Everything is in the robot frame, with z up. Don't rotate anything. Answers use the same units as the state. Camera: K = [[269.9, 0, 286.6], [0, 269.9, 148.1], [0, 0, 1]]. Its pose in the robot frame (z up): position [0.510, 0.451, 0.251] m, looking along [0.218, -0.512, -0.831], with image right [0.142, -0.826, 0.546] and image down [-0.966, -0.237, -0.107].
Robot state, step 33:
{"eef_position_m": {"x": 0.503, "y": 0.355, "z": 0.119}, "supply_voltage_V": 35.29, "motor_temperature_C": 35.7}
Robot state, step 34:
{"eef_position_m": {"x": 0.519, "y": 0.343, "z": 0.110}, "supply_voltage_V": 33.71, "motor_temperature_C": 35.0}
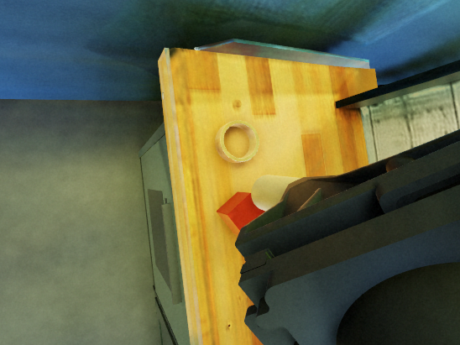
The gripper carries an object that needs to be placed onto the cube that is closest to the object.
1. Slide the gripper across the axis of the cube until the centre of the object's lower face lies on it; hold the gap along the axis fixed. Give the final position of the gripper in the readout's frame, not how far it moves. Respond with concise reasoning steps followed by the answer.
Now at {"x": 0.519, "y": 0.343, "z": 0.110}
Move by {"x": -0.021, "y": 0.002, "z": 0.000}
x: 0.519 - 0.021 = 0.498
y: 0.343 + 0.002 = 0.345
z: 0.110 + 0.000 = 0.110
Answer: {"x": 0.498, "y": 0.345, "z": 0.110}

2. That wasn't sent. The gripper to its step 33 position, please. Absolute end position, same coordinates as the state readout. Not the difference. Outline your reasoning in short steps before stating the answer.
Now at {"x": 0.519, "y": 0.343, "z": 0.110}
Move by {"x": -0.016, "y": 0.012, "z": 0.009}
x: 0.519 - 0.016 = 0.503
y: 0.343 + 0.012 = 0.355
z: 0.110 + 0.009 = 0.119
Answer: {"x": 0.503, "y": 0.355, "z": 0.119}
